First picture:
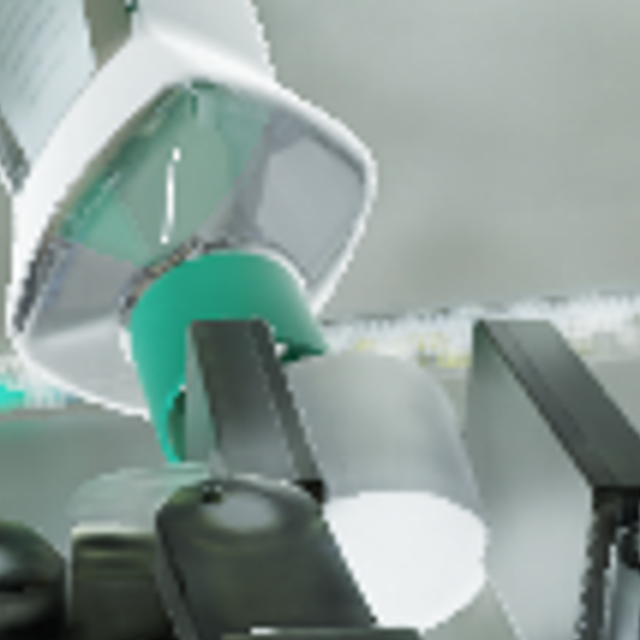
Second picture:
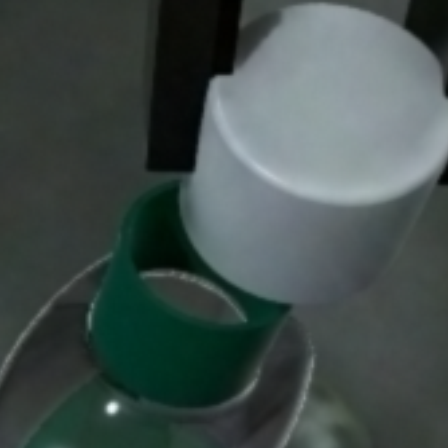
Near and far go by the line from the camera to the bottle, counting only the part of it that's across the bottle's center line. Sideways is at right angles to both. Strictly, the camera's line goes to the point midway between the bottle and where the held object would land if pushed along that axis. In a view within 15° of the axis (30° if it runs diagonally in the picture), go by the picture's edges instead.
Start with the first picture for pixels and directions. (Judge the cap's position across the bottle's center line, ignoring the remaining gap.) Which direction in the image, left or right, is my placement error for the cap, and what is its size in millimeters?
Right, 6.8 mm
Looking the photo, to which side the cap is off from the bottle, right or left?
Right
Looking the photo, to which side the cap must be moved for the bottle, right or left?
Left
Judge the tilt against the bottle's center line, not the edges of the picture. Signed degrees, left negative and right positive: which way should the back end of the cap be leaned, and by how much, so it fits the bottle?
+7°
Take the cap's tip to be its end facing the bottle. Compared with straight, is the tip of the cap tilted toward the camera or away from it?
The tip is tilted 3° toward the camera.
